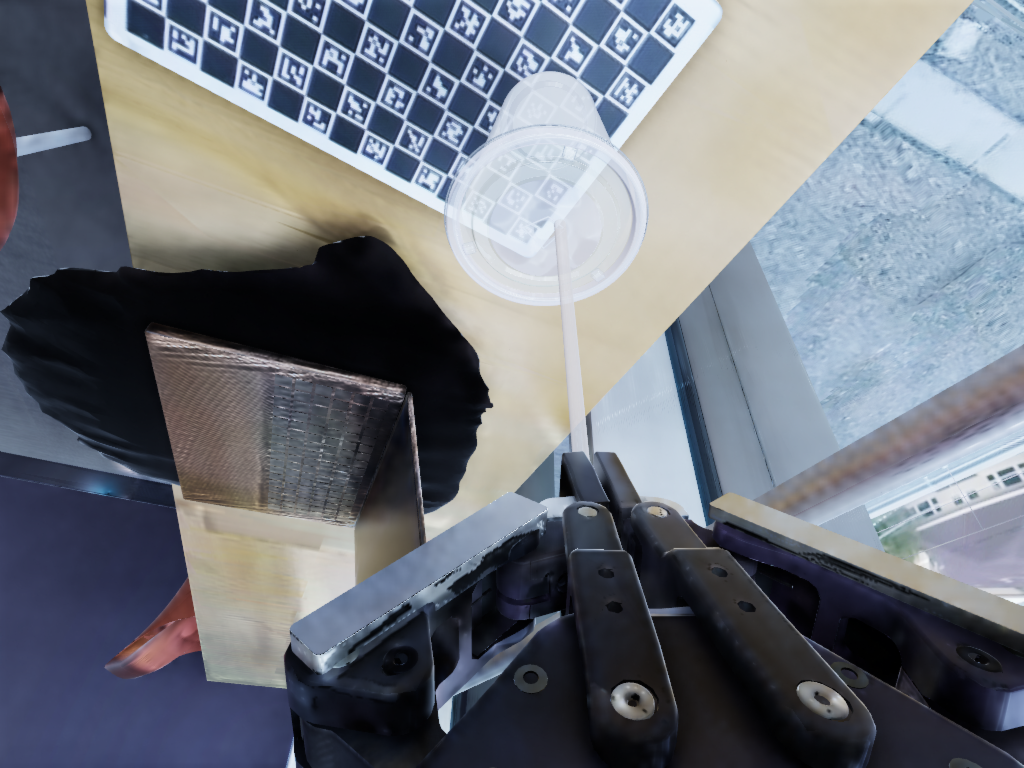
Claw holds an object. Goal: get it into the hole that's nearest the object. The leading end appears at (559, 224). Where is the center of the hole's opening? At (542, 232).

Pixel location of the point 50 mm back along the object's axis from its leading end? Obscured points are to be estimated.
(566, 299)

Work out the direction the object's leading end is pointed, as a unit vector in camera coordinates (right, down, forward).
[-0.01, -0.83, 0.56]

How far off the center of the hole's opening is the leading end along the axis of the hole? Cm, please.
0.36 cm

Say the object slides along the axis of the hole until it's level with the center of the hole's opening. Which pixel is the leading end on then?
(559, 219)

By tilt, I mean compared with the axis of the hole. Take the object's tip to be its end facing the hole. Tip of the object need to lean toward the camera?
No

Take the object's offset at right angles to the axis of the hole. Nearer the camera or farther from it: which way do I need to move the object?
Farther from it.

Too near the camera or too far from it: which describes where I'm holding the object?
Too near the camera.

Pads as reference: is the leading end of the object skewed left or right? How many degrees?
0 degrees

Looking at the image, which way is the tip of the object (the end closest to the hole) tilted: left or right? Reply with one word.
left

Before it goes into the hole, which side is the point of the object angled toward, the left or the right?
It's angled toward the left.

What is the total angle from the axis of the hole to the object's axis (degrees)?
6 degrees
